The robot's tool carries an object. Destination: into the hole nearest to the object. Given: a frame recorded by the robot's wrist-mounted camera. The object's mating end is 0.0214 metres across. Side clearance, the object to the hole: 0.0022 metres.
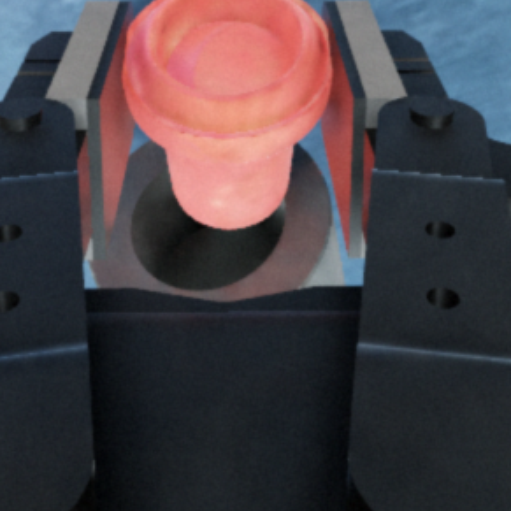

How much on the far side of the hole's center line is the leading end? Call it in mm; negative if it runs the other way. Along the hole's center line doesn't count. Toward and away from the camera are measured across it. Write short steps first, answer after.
Leading end at (230, 183), hole at (207, 217)
Gap along the axis ≈ 3.2 mm
Pushed straight in, it lands at (233, 195)
Its miss has a component of 12.6 px away from the camera
Scale that way ≈ 5.12 px/mm
Offset = 12.6 / 5.12 = 2.5 mm
So: 2.5
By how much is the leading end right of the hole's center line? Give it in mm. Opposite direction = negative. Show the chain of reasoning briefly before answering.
Leading end at (230, 183), hole at (207, 217)
Gap along the axis ≈ 3.2 mm
Pushed straight in, it lands at (233, 195)
Its miss has a component of 31.2 px right
Scale that way ≈ 6.07 px/mm
Offset = 31.2 / 6.07 = 5.1 mm
So: 5.1
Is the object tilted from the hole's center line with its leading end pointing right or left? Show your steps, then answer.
Leading end at (230, 183)
30 mm back along its center line: (227, 61)
If it were straight, that would be at (196, 64)
The difference has a component of 30.0 px right
At about 6.84 px/mm, that's 30.0 / 6.84 = 4.4 mm
Its tail end leans asin(4.4 / 30) = 8° that way, so its leading end points left
So: Left
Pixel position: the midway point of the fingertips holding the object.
(228, 75)
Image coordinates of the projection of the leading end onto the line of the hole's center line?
(204, 205)
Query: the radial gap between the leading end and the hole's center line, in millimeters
5.7 mm
